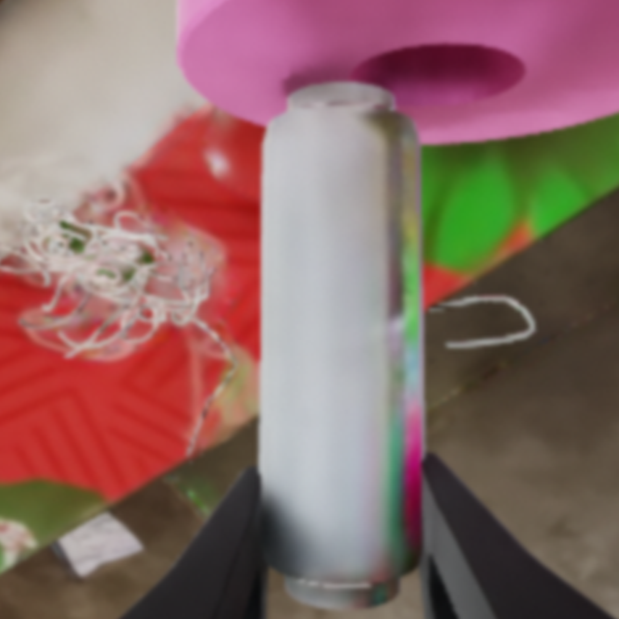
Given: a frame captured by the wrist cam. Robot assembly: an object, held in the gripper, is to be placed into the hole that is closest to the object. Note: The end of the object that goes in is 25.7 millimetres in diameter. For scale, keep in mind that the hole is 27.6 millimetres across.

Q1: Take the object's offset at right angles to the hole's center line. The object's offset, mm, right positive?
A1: -15.2 mm
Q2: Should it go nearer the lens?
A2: Yes
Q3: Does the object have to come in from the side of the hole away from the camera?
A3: Yes
